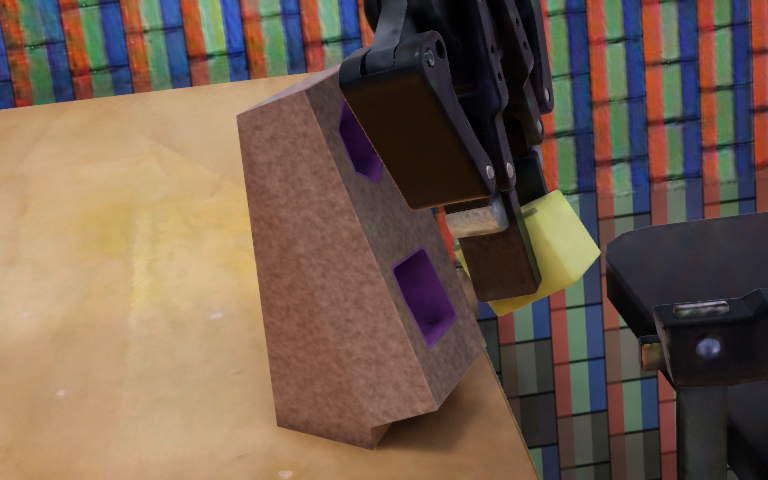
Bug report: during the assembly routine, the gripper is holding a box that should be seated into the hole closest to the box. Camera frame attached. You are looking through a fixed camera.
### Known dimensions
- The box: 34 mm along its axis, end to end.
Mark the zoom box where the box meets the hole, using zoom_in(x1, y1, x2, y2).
zoom_in(340, 180, 640, 480)
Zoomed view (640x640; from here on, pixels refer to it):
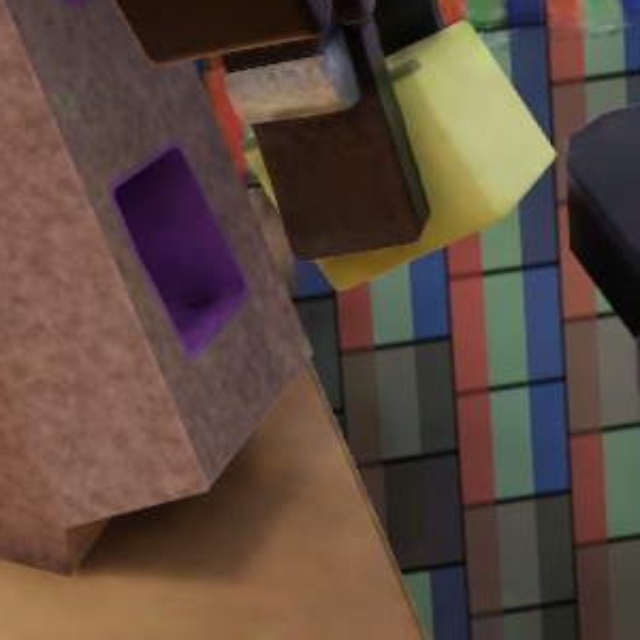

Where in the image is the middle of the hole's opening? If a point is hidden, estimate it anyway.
(181, 242)

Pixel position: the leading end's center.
(312, 191)

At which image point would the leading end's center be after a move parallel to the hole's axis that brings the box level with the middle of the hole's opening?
(178, 232)

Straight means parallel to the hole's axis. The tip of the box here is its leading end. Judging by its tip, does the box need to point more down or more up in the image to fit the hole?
up

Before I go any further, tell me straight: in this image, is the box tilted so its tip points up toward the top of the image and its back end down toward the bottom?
No

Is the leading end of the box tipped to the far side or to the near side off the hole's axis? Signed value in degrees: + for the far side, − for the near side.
+3.4

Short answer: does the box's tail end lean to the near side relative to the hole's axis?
Yes

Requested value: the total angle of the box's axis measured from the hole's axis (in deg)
8.1
